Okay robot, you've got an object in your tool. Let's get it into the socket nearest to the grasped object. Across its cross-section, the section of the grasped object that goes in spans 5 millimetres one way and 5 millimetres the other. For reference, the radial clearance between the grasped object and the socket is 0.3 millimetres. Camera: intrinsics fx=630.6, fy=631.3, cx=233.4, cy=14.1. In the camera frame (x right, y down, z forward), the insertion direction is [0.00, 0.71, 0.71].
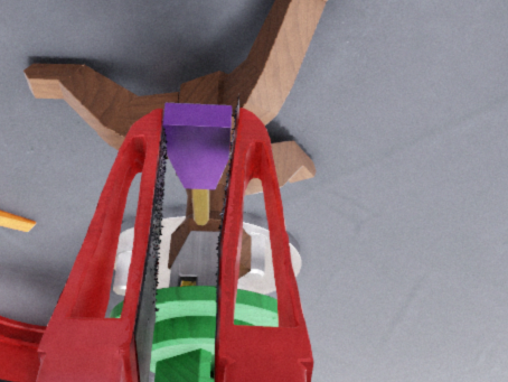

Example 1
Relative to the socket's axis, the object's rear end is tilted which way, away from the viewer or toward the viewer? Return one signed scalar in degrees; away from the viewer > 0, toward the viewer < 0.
-9
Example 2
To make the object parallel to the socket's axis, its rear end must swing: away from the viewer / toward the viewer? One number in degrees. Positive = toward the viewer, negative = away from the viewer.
-9
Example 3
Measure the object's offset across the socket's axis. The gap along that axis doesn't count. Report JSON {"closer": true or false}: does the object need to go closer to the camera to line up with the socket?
{"closer": true}
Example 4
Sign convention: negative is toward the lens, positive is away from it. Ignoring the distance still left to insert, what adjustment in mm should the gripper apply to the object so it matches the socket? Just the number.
-9
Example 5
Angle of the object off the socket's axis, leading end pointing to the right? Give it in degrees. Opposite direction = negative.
0
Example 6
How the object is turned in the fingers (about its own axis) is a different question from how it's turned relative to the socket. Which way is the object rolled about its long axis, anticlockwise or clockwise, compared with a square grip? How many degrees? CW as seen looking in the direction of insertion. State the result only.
1° clockwise
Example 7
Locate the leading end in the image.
(201, 218)
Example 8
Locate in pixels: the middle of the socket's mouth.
(187, 284)
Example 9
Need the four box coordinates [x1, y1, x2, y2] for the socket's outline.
[178, 275, 196, 293]
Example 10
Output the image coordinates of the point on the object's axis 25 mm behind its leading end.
(200, 190)
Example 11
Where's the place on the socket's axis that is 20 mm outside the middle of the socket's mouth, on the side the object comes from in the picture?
(184, 259)
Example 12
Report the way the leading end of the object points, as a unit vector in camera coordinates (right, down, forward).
[-0.03, 0.59, 0.81]
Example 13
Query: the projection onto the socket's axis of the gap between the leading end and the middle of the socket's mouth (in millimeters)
30
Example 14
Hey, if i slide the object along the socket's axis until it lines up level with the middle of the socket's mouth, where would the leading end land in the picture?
(204, 257)
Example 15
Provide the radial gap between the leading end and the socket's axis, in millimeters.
11
